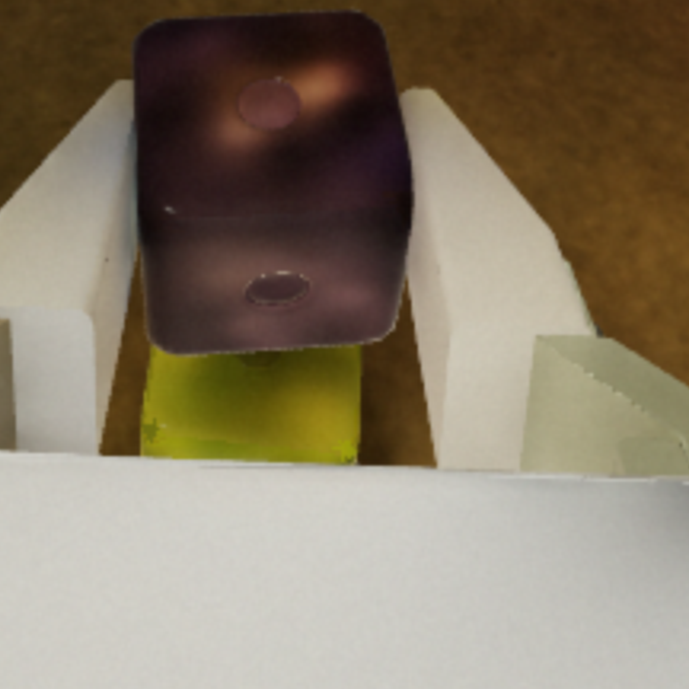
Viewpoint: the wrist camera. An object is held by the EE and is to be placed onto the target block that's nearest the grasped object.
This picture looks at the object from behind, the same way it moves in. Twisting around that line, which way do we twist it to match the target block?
Clockwise.

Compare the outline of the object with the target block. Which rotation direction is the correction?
Clockwise

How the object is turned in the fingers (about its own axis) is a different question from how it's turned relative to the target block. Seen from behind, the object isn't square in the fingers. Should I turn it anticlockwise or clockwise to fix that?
clockwise

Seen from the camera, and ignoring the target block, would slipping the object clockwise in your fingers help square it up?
Yes

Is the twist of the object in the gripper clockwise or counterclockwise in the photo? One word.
counterclockwise
